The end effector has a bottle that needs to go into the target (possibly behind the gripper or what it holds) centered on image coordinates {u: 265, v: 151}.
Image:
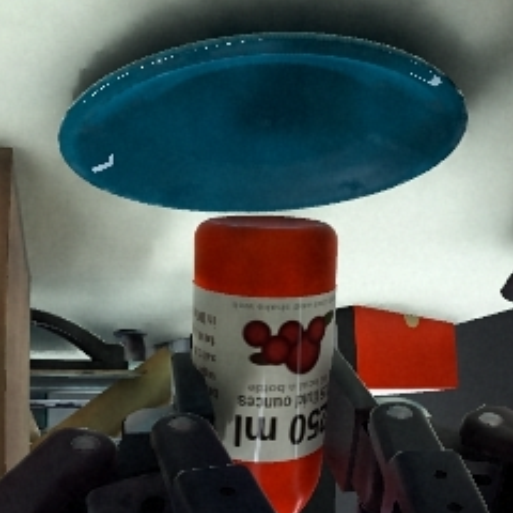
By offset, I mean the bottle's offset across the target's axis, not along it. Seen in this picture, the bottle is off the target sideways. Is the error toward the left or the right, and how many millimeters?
Toward the left, 0.9 mm

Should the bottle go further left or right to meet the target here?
right

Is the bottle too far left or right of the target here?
left

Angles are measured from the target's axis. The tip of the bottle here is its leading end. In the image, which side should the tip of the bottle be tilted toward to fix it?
Left

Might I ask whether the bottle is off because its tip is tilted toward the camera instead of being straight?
Yes

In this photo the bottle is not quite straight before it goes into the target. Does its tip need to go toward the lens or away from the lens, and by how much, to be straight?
Away from the lens, 23°

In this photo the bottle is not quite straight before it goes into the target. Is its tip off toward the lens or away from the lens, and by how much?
Toward the lens, 23°
